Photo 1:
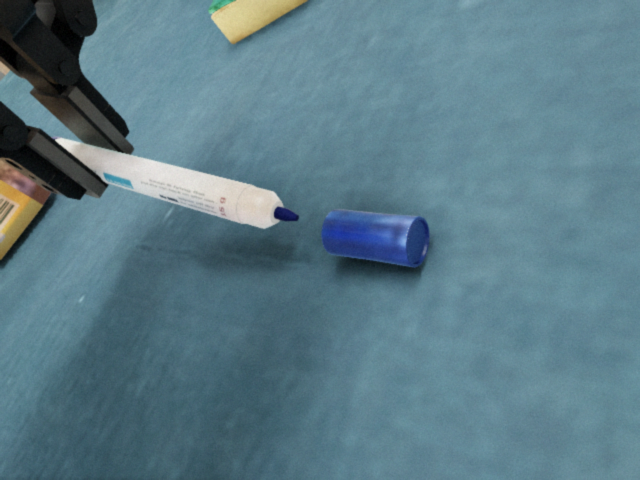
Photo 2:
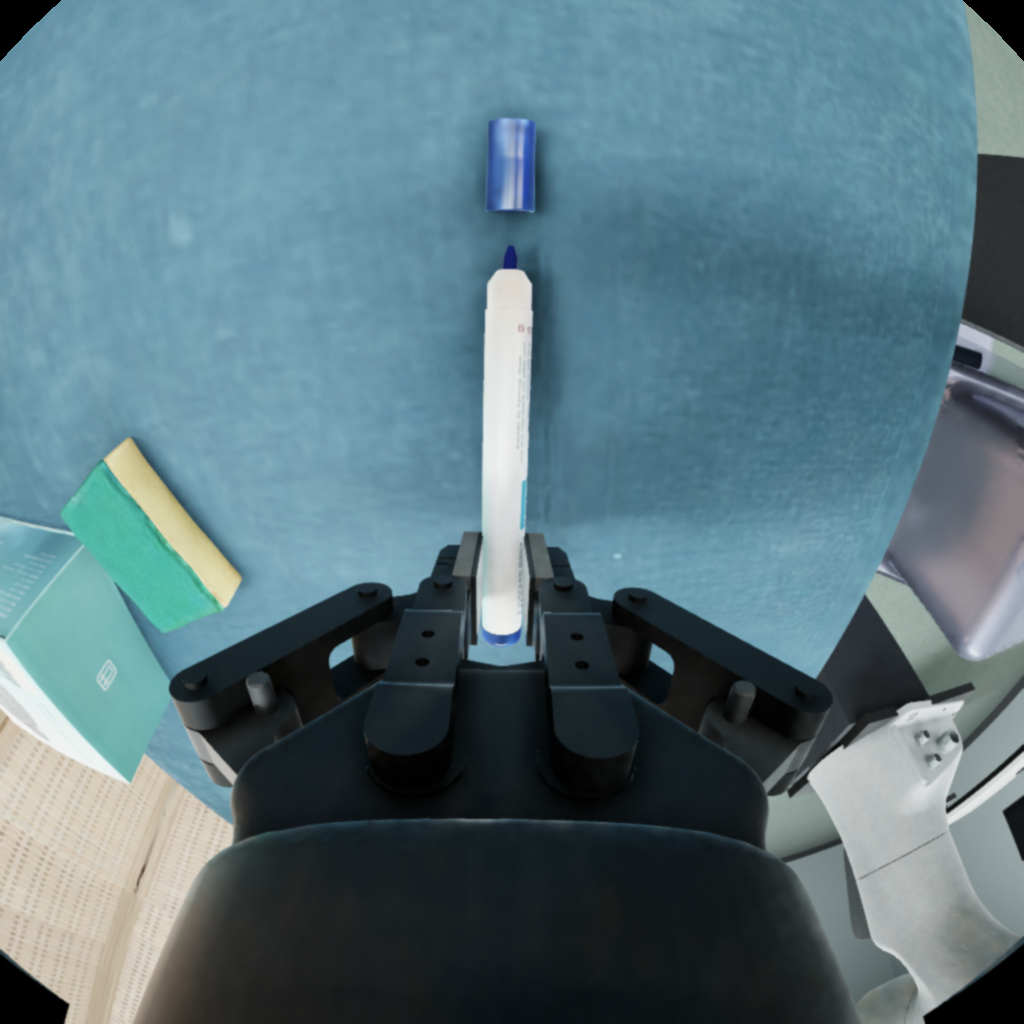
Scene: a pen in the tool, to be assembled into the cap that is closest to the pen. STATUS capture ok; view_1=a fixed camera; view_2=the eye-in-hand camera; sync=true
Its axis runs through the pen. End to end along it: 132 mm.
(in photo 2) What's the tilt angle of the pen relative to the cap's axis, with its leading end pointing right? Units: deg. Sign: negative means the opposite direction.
+1
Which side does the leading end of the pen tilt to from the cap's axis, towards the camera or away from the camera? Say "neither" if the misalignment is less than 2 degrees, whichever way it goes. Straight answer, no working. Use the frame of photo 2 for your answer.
Away
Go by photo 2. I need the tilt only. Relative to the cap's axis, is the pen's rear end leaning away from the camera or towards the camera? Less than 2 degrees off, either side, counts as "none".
Towards
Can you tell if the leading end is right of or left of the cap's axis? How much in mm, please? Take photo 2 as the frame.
Right, 0.5 mm
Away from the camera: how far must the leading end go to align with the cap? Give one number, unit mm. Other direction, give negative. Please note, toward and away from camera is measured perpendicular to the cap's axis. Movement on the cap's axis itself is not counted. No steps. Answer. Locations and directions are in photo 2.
+7.4
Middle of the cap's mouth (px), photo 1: (335, 231)
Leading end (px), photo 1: (297, 218)
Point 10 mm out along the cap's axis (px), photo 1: (312, 229)
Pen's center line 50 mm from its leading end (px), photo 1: (185, 187)
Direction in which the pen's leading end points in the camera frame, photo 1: [0.87, 0.25, -0.42]
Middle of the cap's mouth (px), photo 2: (509, 211)
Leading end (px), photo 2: (510, 246)
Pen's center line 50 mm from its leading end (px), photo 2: (506, 407)
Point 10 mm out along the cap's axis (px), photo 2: (509, 241)
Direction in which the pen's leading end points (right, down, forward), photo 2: [0.03, -0.95, -0.32]
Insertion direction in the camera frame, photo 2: [0.02, -0.83, -0.56]
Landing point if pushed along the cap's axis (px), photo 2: (511, 210)
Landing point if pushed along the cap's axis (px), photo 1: (323, 220)
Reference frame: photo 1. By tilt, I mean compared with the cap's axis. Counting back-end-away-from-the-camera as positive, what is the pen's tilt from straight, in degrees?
-14 degrees
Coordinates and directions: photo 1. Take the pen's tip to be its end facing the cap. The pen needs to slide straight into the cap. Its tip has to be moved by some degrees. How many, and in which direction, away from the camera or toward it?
14 degrees, toward the camera.
